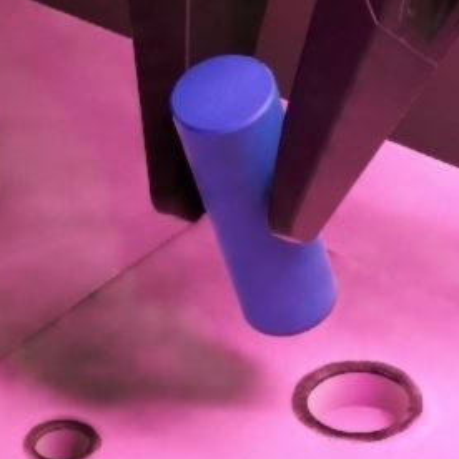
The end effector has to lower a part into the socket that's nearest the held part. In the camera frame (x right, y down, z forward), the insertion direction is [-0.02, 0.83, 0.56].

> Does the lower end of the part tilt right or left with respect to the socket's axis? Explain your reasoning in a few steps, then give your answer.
Lower end at [289, 299]
30 mm back along its center line: [249, 178]
If it were straight, that would be at [287, 143]
The difference has a component of 37.2 px left
At about 6.47 px/mm, that's 37.2 / 6.47 = 5.7 mm
Its rear end leans asin(5.7 / 30) = 11° that way, so its lower end points right
Answer: Right
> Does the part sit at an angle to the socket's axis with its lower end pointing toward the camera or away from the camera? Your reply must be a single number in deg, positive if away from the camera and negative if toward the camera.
15
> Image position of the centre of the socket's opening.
[358, 400]
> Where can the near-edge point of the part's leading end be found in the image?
[292, 338]
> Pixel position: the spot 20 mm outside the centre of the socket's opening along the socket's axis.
[359, 303]
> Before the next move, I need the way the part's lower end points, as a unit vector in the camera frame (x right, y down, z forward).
[0.17, 0.65, 0.74]
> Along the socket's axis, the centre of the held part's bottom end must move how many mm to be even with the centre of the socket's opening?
20.8 mm
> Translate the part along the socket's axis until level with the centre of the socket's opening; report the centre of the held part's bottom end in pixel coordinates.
[291, 400]
